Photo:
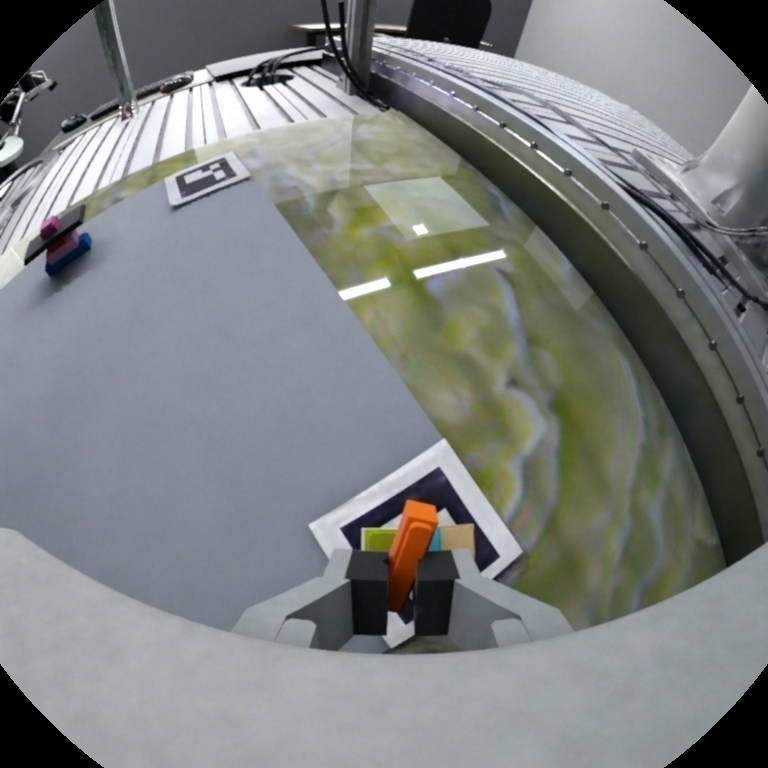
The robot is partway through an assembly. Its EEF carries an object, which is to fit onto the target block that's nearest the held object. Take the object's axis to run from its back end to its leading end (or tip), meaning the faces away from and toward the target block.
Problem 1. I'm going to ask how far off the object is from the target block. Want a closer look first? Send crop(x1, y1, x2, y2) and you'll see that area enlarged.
crop(340, 490, 500, 650)
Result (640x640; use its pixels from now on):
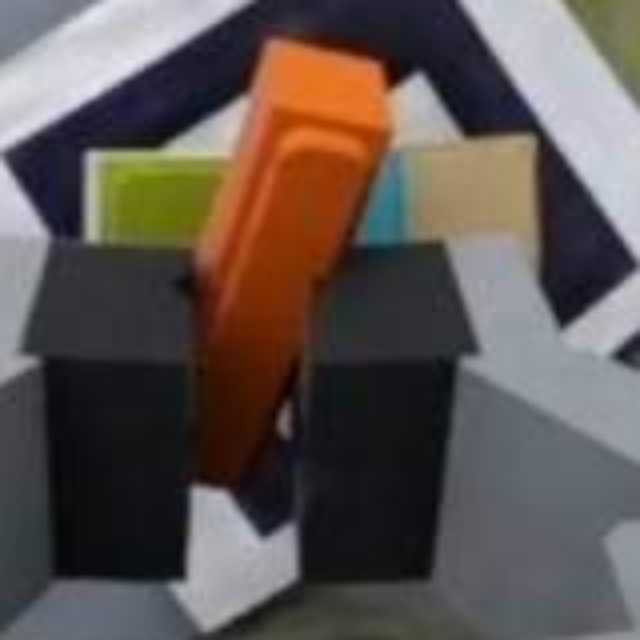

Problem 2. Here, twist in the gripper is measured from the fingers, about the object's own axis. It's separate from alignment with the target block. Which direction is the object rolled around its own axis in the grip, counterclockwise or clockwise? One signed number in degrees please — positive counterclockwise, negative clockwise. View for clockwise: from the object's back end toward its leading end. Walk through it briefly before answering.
Across its leading end, its midline runs from (204, 228) to (310, 251)
Square in the fingers, that would run from (202, 239) to (313, 239)
So it's rolled about 15° clockwise
Answer: -15

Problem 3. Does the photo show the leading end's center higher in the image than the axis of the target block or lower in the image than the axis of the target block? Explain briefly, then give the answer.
Leading end at (257, 240), target block at (197, 249)
Gap along the axis ≈ 16.5 mm
Pushed straight on, it lands at (224, 224)
Its miss has a component of 24.2 px up in the image
Scale that way ≈ 11.61 px/mm
Offset = 24.2 / 11.61 = 2.1 mm
Answer: Higher

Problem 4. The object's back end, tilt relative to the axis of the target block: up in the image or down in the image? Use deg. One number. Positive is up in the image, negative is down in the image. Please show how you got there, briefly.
Leading end at (257, 240)
10 mm back along its center line: (260, 322)
If it were straight, that would be at (284, 252)
The difference has a component of 71.8 px down in the image
At about 14.91 px/mm, that's 71.8 / 14.91 = 4.8 mm
Its back end leans asin(4.8 / 10) = 29° that way, so its leading end points up in the image
Answer: -29

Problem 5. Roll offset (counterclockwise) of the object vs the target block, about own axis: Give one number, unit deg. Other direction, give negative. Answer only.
-14

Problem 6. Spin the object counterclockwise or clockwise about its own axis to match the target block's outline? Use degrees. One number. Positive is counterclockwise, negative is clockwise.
14
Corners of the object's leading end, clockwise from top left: (268, 37), (380, 63), (247, 408), (147, 387)
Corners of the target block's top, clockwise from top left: (113, 168), (279, 166), (281, 326), (113, 331)
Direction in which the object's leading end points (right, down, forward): [0.04, -0.08, 1.00]
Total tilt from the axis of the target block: 30°
